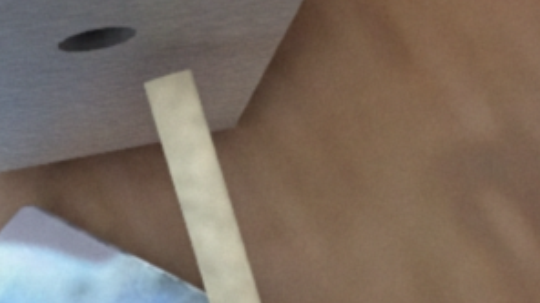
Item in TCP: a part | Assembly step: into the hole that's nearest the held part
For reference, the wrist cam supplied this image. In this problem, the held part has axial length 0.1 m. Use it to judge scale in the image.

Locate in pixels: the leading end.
(167, 76)
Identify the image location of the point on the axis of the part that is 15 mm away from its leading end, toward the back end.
(211, 223)
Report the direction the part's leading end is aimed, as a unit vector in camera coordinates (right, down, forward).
[-0.29, -0.96, 0.00]
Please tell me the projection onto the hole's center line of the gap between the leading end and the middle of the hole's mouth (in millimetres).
2
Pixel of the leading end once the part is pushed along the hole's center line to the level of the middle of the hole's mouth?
(162, 53)
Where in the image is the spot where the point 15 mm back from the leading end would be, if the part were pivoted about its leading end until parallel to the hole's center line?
(199, 225)
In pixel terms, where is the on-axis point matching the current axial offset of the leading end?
(102, 64)
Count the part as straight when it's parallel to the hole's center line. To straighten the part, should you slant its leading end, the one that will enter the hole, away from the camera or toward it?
away
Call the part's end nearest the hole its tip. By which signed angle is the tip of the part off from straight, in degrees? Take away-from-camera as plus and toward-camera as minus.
-10°
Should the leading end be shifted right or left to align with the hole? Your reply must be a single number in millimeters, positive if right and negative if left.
-6
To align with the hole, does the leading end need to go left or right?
Left
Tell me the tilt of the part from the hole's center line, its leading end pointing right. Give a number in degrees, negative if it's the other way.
-5
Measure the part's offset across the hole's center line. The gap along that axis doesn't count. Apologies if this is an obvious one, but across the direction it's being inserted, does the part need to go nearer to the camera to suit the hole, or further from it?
nearer
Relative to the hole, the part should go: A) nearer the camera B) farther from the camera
A
